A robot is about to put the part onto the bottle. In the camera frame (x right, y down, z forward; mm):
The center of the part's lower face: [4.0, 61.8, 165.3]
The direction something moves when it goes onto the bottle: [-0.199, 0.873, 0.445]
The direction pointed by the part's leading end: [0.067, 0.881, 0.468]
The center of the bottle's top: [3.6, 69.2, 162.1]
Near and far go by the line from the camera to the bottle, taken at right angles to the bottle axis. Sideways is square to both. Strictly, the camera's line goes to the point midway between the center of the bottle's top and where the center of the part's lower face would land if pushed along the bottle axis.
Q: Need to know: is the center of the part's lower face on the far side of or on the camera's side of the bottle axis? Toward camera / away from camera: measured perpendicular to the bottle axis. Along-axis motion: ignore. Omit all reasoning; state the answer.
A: Far side
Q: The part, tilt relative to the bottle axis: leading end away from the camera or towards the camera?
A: Away
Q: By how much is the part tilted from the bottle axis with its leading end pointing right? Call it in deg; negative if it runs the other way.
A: 15
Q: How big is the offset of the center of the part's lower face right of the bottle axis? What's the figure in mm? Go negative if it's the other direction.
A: -2
